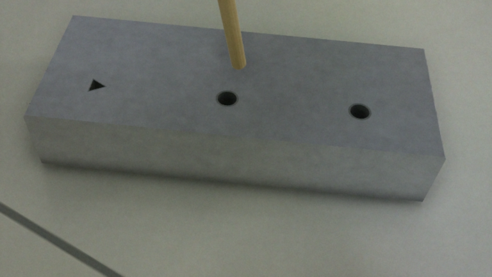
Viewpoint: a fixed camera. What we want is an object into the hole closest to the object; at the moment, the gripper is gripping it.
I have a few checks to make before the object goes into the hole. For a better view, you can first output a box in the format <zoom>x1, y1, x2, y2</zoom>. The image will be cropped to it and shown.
<zoom>180, 10, 310, 140</zoom>
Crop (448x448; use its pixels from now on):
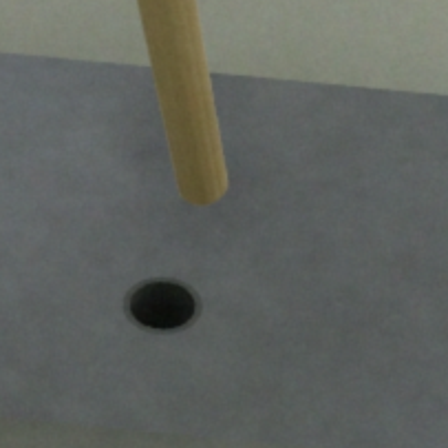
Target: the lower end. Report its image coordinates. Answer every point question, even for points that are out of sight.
(203,190)
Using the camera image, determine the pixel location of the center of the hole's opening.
(162,305)
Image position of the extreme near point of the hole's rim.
(161,329)
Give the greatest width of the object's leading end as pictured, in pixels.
51
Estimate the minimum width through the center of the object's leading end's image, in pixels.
38
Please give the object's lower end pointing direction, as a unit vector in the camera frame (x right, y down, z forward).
[0.12, 0.56, 0.82]
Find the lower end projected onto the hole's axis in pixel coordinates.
(164,234)
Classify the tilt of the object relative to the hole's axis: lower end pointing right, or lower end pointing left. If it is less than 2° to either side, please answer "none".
right
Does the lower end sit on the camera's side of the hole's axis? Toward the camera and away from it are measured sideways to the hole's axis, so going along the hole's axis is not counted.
no
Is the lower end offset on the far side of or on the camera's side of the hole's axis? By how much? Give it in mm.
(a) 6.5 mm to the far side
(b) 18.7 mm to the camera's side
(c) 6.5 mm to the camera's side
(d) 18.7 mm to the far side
a
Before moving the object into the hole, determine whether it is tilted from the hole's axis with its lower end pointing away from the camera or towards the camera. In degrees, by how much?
6° away
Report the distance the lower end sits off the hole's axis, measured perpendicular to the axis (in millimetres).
7.4
